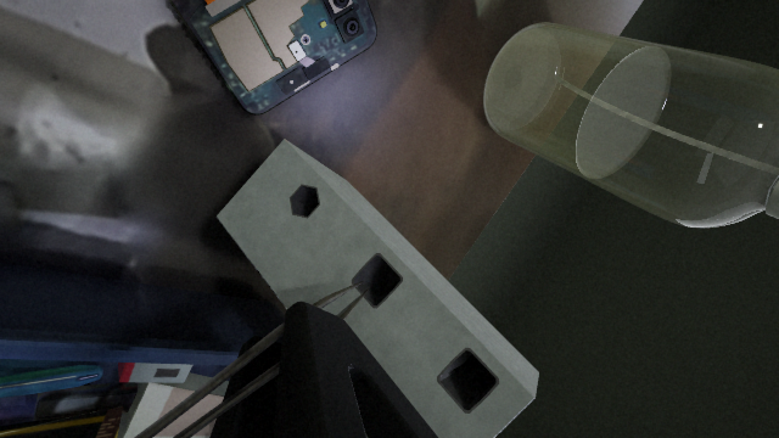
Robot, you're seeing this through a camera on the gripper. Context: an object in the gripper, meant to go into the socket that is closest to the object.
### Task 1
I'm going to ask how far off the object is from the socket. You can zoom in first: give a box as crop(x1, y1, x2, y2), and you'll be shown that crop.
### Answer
crop(300, 180, 440, 320)
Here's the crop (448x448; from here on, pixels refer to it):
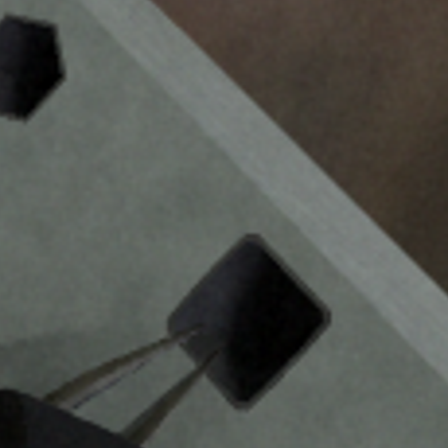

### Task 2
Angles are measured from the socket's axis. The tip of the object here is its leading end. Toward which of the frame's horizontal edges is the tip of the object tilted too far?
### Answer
Toward the top edge

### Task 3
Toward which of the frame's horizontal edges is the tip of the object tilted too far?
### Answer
Toward the top edge

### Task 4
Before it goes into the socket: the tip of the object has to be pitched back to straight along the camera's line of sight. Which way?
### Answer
Toward the lens

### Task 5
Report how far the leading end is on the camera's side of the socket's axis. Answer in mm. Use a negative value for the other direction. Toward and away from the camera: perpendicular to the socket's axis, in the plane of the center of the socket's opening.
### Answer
+1

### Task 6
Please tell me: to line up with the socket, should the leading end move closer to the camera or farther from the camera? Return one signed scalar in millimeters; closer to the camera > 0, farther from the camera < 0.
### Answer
-1

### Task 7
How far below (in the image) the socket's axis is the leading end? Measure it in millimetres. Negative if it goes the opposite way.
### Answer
+2

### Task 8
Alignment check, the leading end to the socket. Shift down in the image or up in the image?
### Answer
up
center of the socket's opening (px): (247, 320)
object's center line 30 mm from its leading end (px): (116, 408)
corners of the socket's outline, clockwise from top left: (250, 234), (329, 318), (243, 409), (168, 323)
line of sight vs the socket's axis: 22°
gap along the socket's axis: 10 mm
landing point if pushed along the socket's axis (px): (247, 343)
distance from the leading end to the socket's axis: 2 mm
